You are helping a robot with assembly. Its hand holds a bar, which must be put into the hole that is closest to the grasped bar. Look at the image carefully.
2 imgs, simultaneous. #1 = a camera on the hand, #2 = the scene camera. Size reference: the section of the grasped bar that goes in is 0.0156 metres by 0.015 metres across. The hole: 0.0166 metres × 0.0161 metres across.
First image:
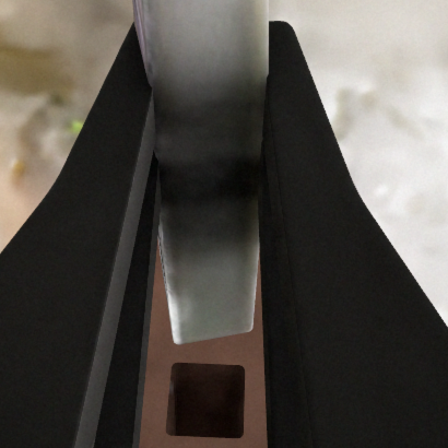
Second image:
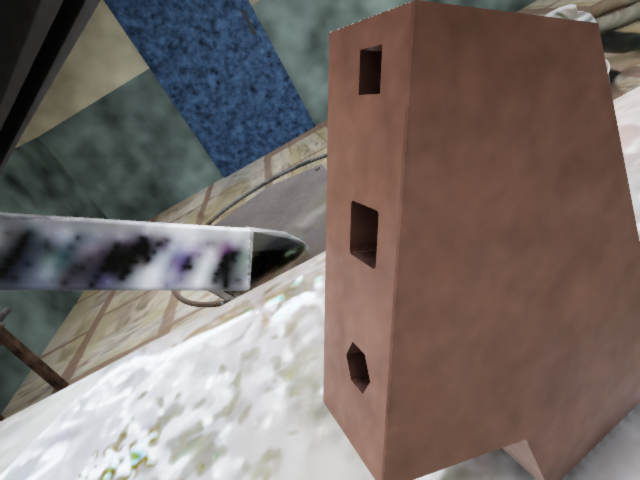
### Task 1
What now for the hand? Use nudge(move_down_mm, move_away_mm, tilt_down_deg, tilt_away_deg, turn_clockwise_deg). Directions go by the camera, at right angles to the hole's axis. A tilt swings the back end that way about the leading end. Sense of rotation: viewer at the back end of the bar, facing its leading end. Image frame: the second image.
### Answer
nudge(-2.9, -0.9, 8, 3, 13)

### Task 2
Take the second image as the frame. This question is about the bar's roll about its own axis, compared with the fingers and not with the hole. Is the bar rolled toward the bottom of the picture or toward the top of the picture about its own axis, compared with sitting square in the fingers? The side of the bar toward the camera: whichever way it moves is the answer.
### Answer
up
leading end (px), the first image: (206, 302)
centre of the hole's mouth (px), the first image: (206, 399)
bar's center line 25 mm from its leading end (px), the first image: (204, 243)
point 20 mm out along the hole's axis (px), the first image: (206, 353)
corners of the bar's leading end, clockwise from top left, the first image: (161, 271), (237, 258), (254, 333), (174, 347)
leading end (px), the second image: (245, 257)
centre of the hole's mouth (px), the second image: (363, 233)
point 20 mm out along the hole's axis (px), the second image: (297, 240)
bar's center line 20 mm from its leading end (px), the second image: (163, 255)
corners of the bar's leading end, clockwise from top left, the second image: (239, 227), (254, 228), (251, 291), (236, 283)
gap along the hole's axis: 34.2 mm
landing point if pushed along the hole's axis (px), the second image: (362, 244)
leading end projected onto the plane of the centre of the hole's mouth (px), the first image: (206, 386)
